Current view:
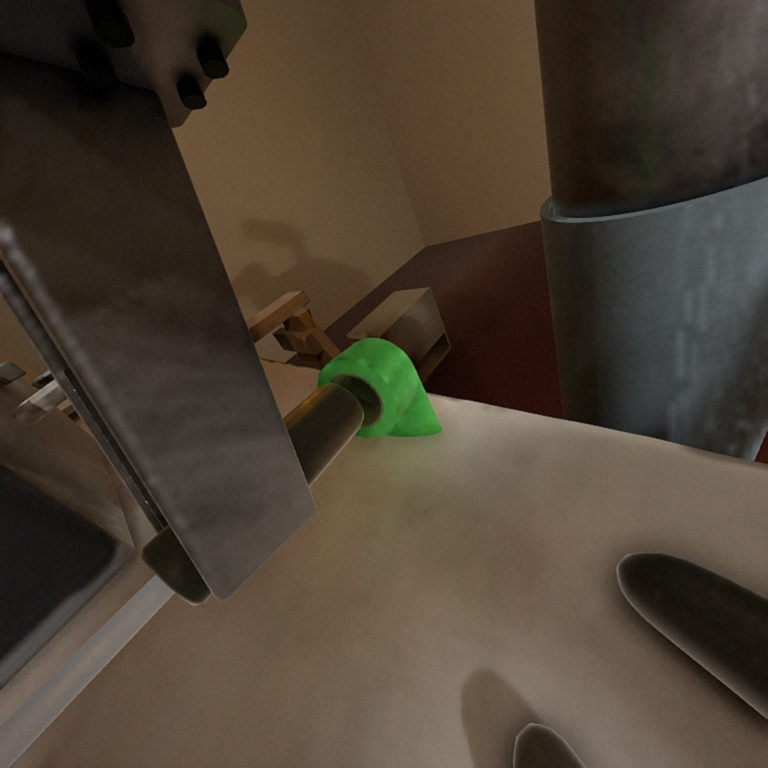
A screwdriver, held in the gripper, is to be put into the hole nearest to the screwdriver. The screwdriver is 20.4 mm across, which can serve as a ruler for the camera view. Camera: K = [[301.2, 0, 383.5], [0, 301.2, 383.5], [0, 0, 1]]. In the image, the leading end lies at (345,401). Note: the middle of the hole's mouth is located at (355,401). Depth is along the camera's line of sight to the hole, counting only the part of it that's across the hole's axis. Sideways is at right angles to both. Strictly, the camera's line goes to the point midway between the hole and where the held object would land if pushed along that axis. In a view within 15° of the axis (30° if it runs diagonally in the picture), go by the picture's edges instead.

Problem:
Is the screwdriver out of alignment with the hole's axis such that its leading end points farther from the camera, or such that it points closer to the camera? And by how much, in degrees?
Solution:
10° closer

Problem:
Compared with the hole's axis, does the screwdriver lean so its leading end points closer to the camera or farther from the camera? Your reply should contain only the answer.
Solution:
closer

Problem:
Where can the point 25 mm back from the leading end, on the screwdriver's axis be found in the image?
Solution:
(296,450)

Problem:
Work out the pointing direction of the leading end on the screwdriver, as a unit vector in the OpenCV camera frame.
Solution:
[0.51, -0.57, 0.65]

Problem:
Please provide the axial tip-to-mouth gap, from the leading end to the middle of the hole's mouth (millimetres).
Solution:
3

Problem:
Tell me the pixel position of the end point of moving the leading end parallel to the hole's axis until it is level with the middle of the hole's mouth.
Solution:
(349,396)

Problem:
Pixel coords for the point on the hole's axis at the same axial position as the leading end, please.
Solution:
(350,405)

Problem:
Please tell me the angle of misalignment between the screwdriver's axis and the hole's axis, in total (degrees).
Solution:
10
